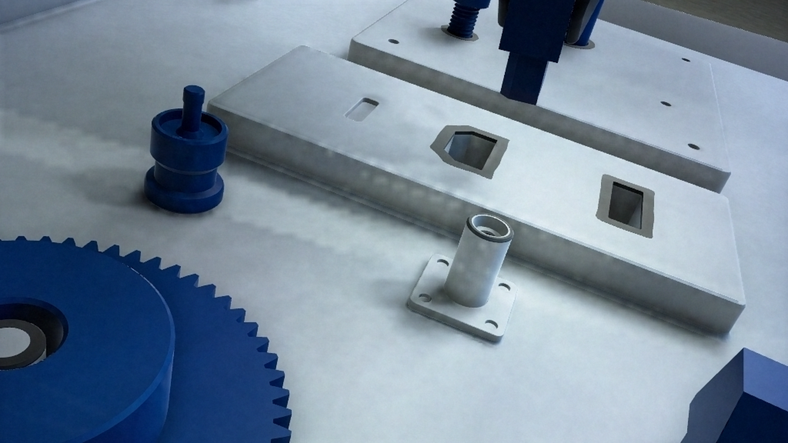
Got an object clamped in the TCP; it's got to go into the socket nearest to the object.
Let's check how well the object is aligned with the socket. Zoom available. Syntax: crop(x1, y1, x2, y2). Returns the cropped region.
crop(350, 0, 650, 300)
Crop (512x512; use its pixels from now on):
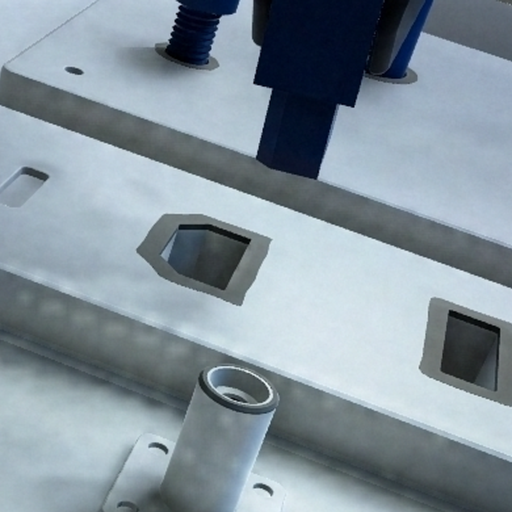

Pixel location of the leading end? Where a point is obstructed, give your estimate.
[293, 150]

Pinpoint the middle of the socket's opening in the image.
[205, 252]

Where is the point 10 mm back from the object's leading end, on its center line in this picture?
[312, 74]

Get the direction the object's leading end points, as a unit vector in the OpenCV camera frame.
[-0.15, 0.84, 0.52]

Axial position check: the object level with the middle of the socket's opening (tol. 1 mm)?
no

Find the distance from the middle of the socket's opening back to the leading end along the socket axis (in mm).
17.1

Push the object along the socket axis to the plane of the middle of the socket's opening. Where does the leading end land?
[251, 266]

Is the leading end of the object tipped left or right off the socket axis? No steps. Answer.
right

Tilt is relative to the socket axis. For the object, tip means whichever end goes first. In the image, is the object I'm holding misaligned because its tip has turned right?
Yes
